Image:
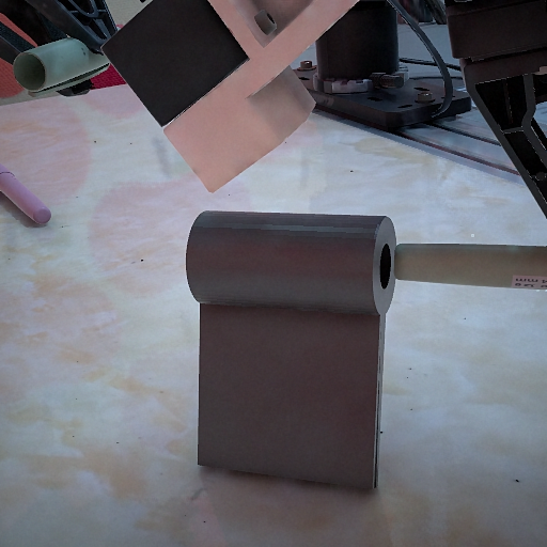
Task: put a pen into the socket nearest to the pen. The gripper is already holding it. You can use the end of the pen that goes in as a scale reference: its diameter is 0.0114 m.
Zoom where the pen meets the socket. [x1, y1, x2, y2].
[337, 130, 547, 340]
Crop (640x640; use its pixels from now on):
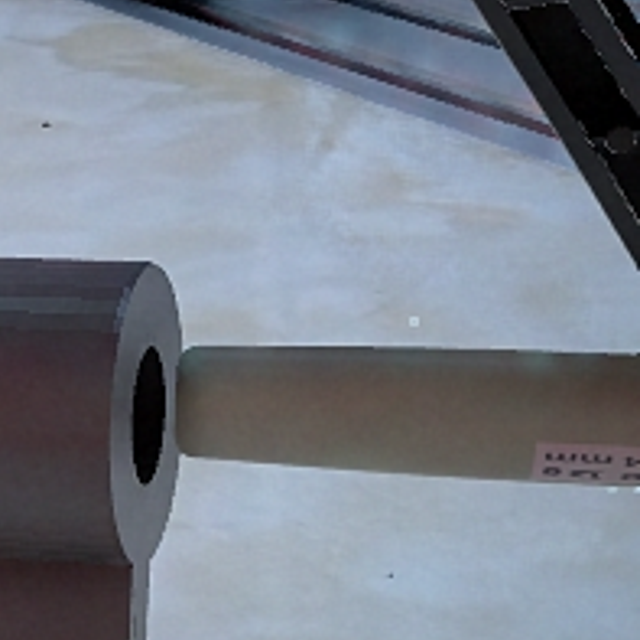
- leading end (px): x=175, y=400
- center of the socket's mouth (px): x=148, y=415
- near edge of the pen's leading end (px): x=174, y=400
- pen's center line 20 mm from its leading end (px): x=407, y=411
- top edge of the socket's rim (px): x=152, y=345
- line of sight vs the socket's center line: 76°
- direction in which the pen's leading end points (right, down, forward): [-0.99, -0.05, 0.14]
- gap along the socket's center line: 2.7 mm
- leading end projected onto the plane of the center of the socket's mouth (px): x=145, y=399
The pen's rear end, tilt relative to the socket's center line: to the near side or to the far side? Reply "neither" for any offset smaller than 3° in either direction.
far side
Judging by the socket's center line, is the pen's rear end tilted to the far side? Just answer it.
yes
